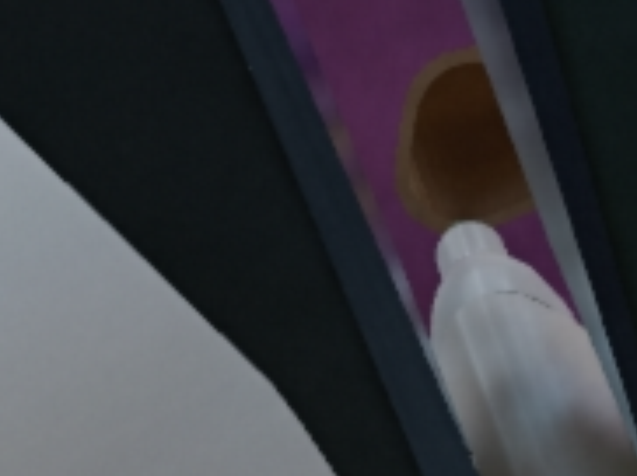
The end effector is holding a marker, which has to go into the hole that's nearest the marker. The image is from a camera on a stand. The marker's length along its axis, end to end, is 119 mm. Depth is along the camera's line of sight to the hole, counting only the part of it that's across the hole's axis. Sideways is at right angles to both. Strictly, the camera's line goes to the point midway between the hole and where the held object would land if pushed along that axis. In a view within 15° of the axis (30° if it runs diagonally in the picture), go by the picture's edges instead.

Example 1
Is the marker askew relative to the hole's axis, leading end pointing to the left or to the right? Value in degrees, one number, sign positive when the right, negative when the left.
0

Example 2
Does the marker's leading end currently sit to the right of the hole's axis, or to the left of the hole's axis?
Left

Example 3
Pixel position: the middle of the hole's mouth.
(486, 143)

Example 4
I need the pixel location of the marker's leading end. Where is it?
(459, 226)

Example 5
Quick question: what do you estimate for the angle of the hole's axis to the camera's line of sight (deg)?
25°

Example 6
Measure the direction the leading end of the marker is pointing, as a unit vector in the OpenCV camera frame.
[-0.09, -0.35, 0.93]

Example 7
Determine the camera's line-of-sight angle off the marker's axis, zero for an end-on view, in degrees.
25°

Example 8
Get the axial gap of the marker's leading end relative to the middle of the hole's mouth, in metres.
0.014 m

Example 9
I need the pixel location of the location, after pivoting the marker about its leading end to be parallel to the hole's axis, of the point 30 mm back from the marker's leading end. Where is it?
(524, 402)

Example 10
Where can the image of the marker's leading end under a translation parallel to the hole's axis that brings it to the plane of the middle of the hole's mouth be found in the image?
(432, 153)

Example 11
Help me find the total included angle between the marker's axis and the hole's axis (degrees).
0°
